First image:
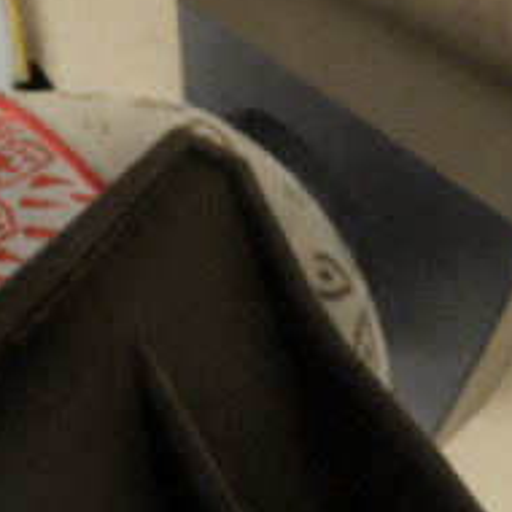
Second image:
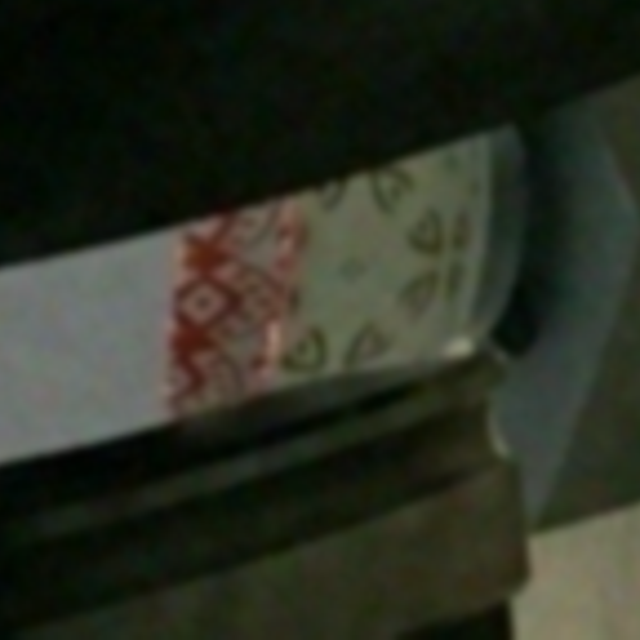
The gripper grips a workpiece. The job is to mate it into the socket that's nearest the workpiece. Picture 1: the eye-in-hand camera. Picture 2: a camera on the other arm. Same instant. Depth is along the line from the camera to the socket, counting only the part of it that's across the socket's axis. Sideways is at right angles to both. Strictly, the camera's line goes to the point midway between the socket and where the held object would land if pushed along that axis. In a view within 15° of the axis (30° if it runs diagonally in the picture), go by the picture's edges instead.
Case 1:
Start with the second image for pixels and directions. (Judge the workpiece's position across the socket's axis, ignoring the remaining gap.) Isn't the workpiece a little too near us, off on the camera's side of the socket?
Yes
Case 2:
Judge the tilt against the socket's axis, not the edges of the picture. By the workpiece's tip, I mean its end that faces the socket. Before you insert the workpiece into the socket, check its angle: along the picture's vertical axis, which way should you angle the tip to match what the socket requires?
Up
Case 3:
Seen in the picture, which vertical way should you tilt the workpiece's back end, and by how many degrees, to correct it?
Down, 11.2°
